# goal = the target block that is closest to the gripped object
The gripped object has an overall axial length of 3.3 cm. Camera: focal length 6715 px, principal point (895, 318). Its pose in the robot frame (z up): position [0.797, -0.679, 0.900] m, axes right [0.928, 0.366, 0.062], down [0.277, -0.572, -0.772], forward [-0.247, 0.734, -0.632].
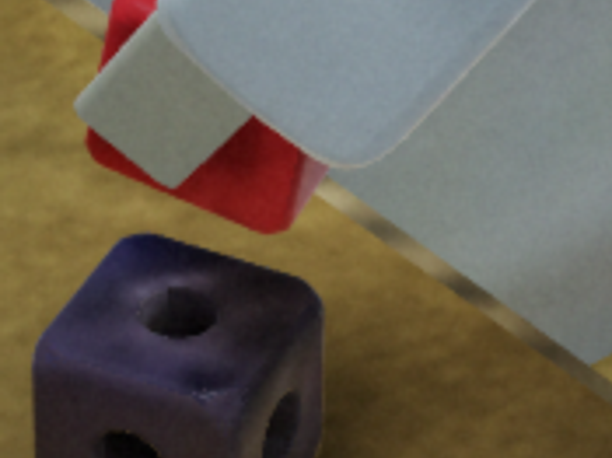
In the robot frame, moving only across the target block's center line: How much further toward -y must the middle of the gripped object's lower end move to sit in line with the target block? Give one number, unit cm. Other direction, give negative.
1.13

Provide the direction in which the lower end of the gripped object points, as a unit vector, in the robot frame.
[-0.18, 0.02, -0.98]

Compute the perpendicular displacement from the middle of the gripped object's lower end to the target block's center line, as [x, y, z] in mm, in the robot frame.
[-1.9, -11.3, 0.0]

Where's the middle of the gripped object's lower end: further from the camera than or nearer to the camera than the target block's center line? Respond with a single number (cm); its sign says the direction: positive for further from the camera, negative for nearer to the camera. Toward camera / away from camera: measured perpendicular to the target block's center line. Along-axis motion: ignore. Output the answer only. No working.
0.93

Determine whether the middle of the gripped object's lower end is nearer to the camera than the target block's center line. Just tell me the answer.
no

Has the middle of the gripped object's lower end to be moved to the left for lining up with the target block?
yes

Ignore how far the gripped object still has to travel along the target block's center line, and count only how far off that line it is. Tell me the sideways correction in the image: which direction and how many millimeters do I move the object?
Left, 6.7 mm

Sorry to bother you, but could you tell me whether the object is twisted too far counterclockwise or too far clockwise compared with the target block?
Counterclockwise

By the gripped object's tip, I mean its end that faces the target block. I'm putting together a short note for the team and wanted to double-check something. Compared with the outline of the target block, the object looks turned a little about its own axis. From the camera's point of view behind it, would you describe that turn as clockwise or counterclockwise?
Counterclockwise

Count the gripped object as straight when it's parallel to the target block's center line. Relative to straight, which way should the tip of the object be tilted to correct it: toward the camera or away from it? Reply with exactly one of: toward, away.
toward

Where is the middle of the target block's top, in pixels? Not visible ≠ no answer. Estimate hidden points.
(178, 311)

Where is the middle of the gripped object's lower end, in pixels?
(223, 141)

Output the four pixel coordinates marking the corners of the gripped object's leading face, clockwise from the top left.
(168, 37), (364, 120), (278, 248), (78, 163)

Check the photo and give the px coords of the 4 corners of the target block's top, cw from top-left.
(129, 219), (325, 279), (229, 405), (29, 343)

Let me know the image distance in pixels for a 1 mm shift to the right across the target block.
6.7

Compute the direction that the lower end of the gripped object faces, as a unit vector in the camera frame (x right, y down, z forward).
[-0.22, 0.70, 0.68]

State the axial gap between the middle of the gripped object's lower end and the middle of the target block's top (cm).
2.49 cm

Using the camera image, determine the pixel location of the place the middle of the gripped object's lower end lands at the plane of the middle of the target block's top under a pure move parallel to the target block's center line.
(223, 271)
